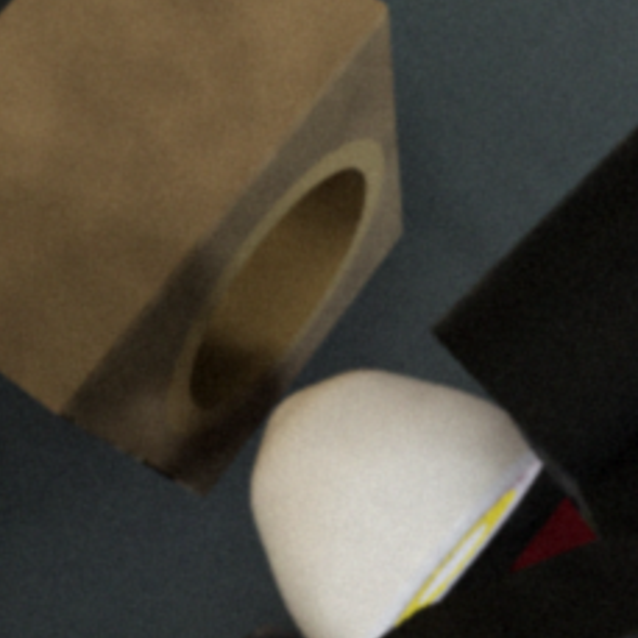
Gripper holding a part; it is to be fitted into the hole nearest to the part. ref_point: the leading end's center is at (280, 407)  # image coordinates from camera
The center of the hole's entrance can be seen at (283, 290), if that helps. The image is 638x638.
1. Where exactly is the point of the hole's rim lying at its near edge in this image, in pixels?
(248, 257)
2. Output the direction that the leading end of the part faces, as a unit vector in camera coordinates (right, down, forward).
[-0.74, -0.61, 0.28]
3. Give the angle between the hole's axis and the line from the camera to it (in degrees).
73°
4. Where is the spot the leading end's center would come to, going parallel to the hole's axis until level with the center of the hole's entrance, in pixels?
(226, 369)
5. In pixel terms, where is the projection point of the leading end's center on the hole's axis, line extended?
(336, 326)
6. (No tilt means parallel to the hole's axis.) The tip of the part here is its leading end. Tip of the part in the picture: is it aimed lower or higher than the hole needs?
higher
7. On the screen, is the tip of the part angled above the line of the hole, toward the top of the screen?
Yes
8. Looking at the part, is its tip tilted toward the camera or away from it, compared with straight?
away
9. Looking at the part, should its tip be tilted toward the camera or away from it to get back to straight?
toward
